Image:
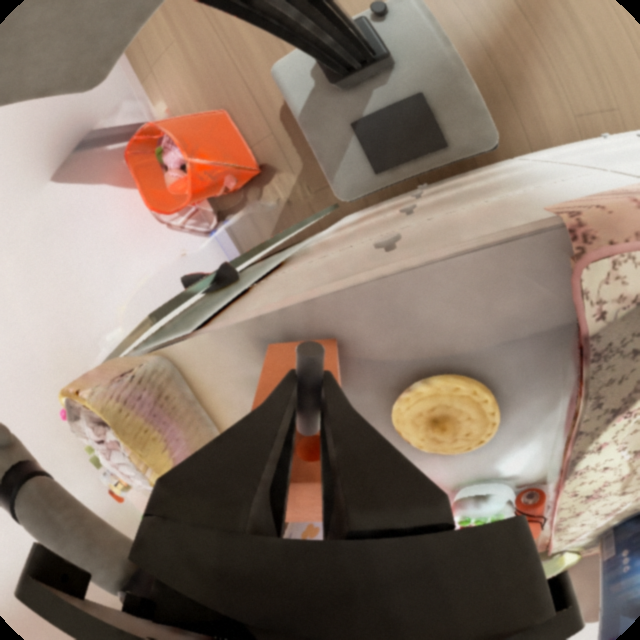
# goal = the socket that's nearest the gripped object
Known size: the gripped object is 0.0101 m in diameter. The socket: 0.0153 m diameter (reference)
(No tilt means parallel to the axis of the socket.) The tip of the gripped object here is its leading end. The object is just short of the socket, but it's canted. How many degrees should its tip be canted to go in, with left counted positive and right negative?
-9°

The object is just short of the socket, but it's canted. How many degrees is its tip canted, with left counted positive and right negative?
+9°

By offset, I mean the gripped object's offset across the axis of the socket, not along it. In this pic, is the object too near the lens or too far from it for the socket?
Too far

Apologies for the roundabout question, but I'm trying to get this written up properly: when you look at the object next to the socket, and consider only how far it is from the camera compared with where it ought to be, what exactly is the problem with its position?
It's too far from the camera

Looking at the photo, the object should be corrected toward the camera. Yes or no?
Yes

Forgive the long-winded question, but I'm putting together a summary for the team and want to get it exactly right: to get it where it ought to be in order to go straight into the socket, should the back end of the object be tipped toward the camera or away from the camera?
Away
